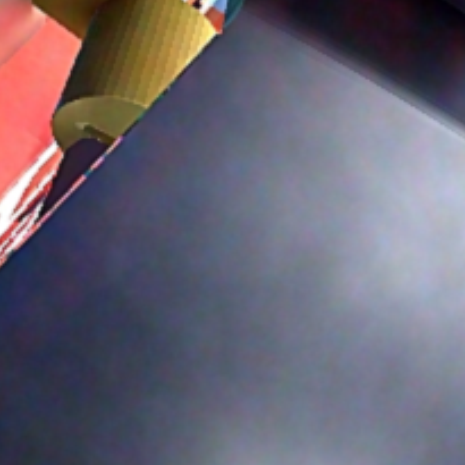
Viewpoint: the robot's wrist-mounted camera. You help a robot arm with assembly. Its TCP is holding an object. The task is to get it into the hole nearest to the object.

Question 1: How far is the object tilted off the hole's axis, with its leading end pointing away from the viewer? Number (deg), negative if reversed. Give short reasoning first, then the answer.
If it were straight, the object would be seen about 57° from end-on
It's seen about 56° from end-on
Its back end leans 57 - 56 = 1° toward the viewer, so its leading end points away from the viewer
Answer: 1

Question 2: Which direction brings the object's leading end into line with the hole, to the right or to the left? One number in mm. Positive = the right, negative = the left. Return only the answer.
2.2

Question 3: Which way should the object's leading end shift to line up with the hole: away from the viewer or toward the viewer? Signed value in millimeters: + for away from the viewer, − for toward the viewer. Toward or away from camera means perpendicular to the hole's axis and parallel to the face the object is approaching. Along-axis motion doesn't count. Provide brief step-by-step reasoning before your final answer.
Leading end at [110, 148], hole at [120, 146]
Gap along the axis ≈ 3.2 mm
Pushed straight in, it lands at [113, 137]
Its miss has a component of 5.5 px toward the viewer
Scale that way ≈ 2.31 px/mm
Offset = 5.5 / 2.31 = 2.4 mm
Answer: 2.4
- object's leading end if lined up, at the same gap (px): [117, 156]
